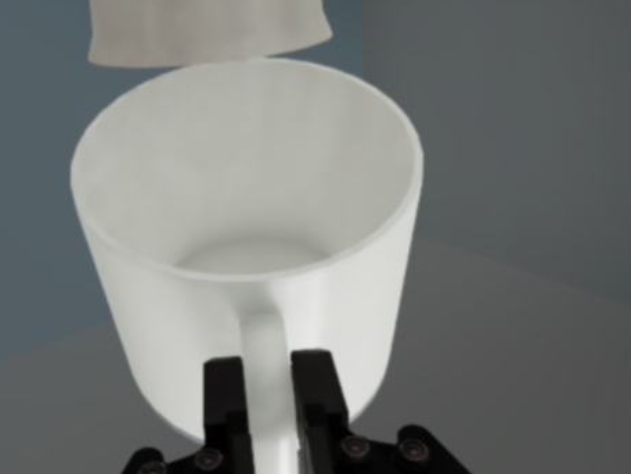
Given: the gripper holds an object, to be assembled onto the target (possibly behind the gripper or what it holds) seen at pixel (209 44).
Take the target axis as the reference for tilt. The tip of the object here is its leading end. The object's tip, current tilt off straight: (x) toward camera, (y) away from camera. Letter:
x
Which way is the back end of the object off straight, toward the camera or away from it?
Away from the camera, by 23°.
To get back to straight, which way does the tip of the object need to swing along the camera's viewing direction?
Away from the camera
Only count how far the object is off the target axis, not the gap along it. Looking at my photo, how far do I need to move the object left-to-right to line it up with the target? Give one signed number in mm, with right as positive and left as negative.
-6 mm
